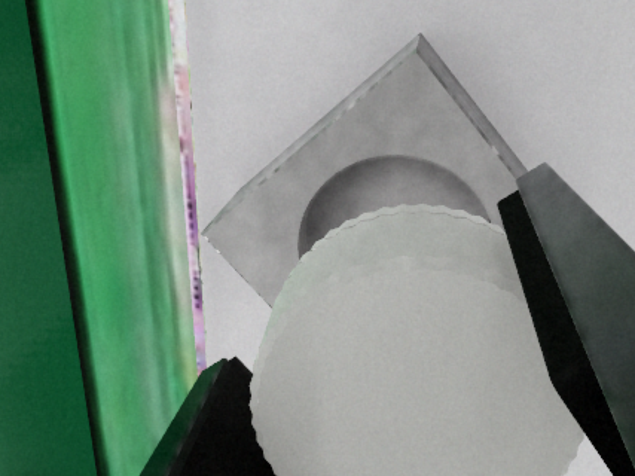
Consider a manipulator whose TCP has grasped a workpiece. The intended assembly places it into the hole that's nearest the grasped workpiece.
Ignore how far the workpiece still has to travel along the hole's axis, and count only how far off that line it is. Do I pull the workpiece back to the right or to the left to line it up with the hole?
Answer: left

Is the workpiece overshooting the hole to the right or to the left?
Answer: right

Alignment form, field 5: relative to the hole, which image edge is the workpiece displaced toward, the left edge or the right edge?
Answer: Right edge

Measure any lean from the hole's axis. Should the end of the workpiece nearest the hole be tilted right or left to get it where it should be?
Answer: right

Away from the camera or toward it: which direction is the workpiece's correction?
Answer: Away from the camera.
